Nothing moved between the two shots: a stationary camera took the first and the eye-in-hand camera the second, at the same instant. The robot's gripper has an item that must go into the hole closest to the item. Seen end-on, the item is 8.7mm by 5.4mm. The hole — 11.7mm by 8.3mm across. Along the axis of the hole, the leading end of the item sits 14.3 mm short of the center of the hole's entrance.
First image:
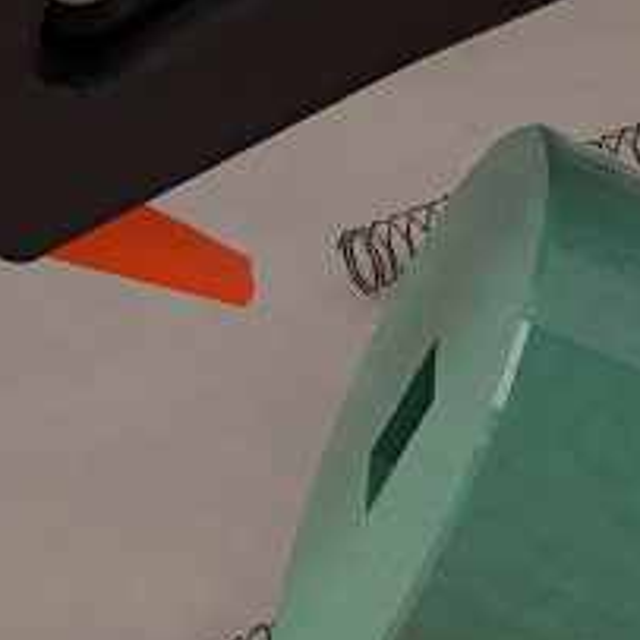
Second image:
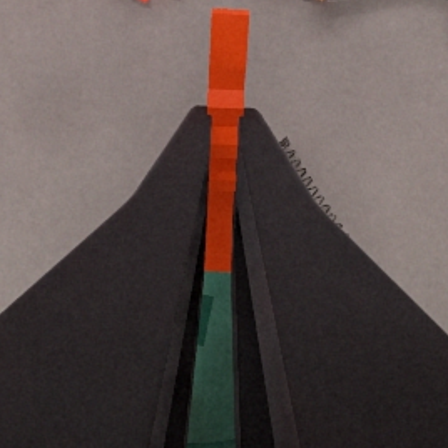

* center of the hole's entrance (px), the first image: (401, 427)
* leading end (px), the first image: (246, 284)
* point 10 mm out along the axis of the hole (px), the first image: (276, 374)
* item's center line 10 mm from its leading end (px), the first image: (128, 224)
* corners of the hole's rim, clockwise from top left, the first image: (437, 336), (433, 400), (364, 519), (370, 452)
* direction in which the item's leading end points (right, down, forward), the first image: [0.87, 0.45, 0.22]
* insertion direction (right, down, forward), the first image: [0.92, 0.39, 0.09]
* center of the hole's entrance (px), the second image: (186, 315)
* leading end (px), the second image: (216, 267)
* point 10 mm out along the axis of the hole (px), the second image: (193, 268)
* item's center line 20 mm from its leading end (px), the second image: (221, 171)
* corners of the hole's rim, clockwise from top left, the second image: (170, 286), (213, 296), (203, 346), (156, 335)
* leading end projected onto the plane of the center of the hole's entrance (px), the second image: (205, 336)
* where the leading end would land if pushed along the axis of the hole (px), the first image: (424, 360)
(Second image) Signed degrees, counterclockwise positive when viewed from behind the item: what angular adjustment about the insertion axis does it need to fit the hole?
-8
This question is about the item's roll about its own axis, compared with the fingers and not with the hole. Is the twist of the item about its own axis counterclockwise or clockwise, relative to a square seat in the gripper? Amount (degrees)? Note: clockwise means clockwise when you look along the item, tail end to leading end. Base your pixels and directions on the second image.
1° counterclockwise
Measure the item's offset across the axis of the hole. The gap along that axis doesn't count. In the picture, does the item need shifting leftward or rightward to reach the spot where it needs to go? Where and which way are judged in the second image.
It needs shifting leftward.
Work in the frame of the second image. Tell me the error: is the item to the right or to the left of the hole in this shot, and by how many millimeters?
To the right, 4 millimeters
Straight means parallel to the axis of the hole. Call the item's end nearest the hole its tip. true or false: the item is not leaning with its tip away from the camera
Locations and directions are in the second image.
false
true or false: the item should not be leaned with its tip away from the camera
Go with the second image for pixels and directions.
true
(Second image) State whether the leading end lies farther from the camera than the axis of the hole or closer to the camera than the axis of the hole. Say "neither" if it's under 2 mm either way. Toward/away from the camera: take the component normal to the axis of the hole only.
closer
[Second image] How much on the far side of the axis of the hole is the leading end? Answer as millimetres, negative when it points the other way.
-4
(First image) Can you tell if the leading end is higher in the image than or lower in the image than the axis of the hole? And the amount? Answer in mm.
5 mm higher
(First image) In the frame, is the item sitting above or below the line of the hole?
Above
